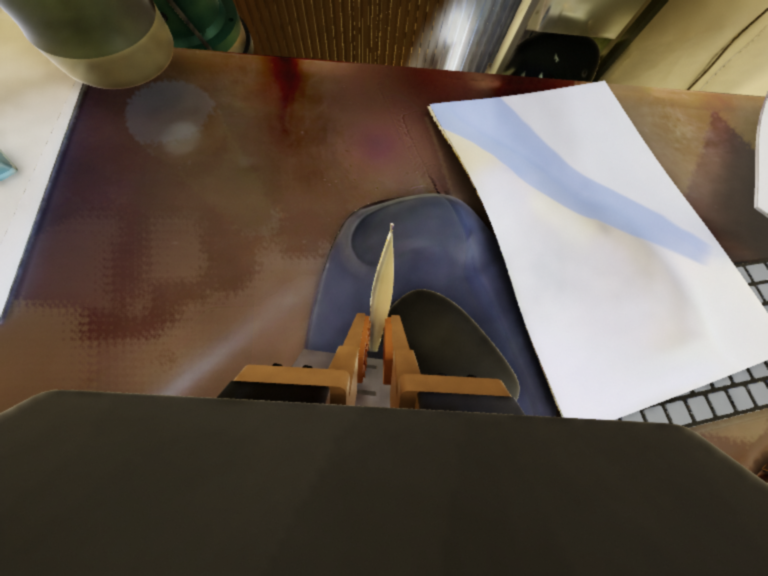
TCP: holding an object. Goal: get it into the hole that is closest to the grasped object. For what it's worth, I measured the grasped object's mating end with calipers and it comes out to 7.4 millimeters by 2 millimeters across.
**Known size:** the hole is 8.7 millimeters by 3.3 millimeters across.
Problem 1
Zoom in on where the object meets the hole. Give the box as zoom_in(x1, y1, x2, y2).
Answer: zoom_in(310, 270, 420, 380)
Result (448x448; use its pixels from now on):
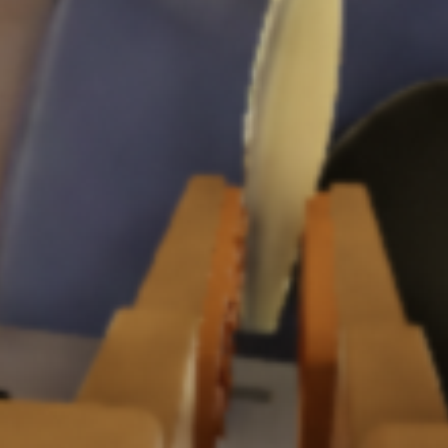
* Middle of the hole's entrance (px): (242, 392)
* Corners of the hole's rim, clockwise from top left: (210, 382), (274, 390), (274, 403), (208, 395)
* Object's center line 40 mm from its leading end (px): (297, 66)
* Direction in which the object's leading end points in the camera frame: [-0.13, 0.86, 0.49]
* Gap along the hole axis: 9.6 mm
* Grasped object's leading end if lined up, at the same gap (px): (251, 327)
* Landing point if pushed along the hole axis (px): (248, 393)
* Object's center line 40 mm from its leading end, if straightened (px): (302, 33)

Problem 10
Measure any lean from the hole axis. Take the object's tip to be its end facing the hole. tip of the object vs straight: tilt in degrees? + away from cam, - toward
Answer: +17°

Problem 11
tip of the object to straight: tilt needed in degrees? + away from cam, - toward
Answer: -17°

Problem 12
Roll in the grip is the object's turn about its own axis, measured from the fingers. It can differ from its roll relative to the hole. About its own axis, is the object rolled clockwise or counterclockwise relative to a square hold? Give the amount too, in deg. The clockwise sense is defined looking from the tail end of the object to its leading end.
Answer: Hard to tell from this view: probably between 3° clockwise and 29° counterclockwise. I'd look again from closer, or from another side.

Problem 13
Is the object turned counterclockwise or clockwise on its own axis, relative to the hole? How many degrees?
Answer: Hard to tell from this view: somewhere between 20° clockwise and 12° counterclockwise. A closer look or another angle would help.
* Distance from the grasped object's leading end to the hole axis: 0.9 mm
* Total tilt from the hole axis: 17°
